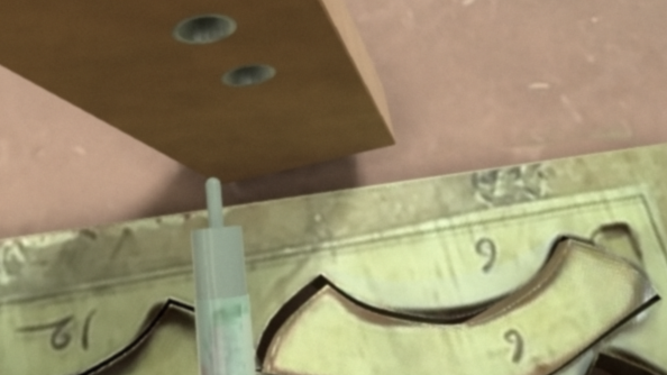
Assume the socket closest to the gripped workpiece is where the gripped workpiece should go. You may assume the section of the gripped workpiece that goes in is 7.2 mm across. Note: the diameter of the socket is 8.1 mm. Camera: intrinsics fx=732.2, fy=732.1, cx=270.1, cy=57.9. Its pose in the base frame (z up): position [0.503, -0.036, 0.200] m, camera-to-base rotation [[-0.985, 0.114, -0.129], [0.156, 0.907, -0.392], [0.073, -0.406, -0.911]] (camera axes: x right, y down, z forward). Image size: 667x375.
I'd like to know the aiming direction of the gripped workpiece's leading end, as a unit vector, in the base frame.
[-0.05, -0.99, 0.16]
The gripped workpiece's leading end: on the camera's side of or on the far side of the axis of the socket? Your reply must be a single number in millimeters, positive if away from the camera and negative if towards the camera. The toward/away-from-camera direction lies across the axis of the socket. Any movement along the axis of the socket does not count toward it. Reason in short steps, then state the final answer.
Leading end at (212, 177), socket at (204, 29)
Gap along the axis ≈ 22.7 mm
Pushed straight in, it lands at (194, 36)
Its miss has a component of 6.1 px away from the camera
Scale that way ≈ 2.81 px/mm
Offset = 6.1 / 2.81 = 2.2 mm
Final answer: 2.2
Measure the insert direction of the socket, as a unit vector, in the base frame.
[0.00, -1.00, 0.00]
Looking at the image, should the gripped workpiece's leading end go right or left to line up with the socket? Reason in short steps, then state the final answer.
Leading end at (212, 177), socket at (204, 29)
Gap along the axis ≈ 22.7 mm
Pushed straight in, it lands at (194, 36)
Its miss has a component of 10.8 px left
Scale that way ≈ 6.47 px/mm
Offset = 10.8 / 6.47 = 1.7 mm
Final answer: Right
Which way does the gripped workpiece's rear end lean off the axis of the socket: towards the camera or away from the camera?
Away
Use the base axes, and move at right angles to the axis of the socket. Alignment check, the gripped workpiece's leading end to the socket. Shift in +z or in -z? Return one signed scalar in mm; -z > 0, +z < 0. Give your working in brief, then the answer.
Move right ≈ 1.7 mm, along [-1.00, 0.00, 0.04]
Move away from the camera ≈ -2.2 mm, along [-0.04, 0.00, -1.00]
z: 1.7 × 0.04 + -2.2 × -1.0 = 2.3 mm
Final answer: -2.3
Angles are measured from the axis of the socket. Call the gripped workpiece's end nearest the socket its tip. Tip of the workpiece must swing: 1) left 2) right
1
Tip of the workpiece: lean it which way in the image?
Left
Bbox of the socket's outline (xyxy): [178, 17, 230, 41]
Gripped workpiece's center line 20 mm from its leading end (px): (223, 323)
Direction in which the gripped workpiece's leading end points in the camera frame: [-0.09, -0.96, 0.25]
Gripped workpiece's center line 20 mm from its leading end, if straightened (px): (231, 322)
